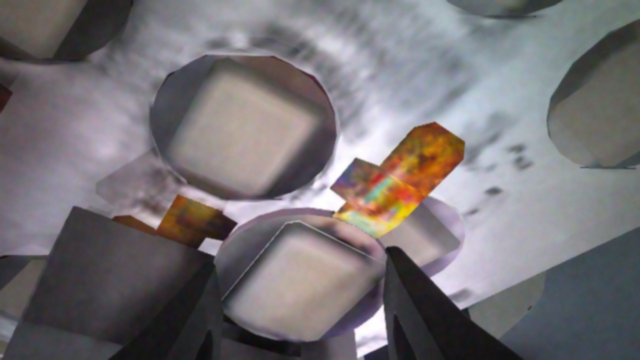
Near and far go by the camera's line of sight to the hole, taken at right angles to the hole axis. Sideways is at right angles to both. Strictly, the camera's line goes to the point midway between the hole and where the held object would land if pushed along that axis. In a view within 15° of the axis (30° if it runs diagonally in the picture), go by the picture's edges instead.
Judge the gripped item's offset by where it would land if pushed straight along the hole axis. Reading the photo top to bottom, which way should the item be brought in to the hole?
Toward the top
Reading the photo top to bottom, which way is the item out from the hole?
Toward the bottom
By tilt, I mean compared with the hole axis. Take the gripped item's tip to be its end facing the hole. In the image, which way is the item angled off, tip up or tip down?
Tip down
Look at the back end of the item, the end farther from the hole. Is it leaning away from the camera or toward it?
Away
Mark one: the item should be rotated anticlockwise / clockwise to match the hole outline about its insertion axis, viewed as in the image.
anticlockwise
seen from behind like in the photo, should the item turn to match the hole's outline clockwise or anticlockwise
anticlockwise
